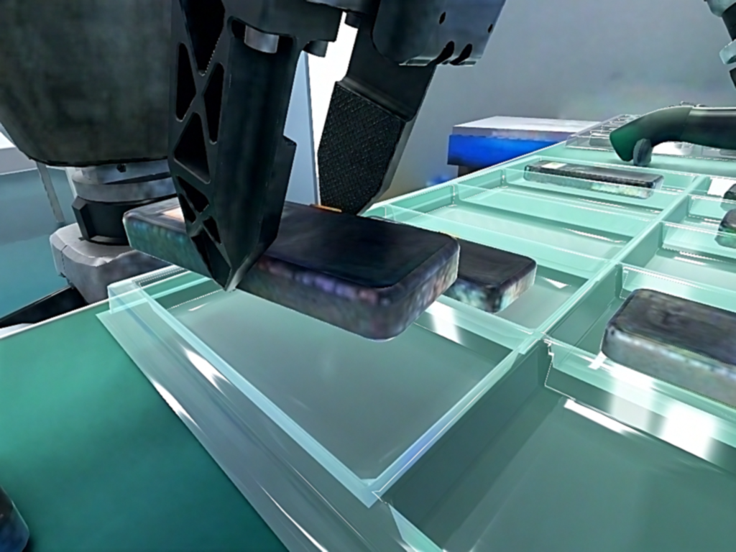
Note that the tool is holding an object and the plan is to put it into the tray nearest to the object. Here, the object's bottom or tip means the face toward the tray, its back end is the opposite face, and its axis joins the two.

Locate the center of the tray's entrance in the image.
[308, 306]

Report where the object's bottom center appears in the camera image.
[279, 263]

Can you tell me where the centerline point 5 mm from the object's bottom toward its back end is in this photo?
[278, 250]

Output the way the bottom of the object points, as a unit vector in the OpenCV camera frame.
[0.01, 0.89, 0.45]

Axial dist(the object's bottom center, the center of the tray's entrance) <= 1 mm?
No

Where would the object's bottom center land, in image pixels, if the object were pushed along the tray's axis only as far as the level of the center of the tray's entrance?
[287, 324]

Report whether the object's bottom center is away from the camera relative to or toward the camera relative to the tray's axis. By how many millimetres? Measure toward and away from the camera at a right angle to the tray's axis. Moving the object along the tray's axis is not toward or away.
Toward, 12 mm

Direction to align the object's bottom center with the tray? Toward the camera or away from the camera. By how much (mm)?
Away, 12 mm

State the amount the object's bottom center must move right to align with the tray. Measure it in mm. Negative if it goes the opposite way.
+9

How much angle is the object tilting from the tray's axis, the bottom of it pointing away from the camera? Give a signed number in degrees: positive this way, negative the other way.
+1

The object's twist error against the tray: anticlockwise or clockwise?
The twist error is anticlockwise.

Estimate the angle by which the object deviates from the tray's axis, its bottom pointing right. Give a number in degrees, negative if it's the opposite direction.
0

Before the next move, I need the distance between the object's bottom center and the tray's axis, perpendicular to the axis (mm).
15 mm
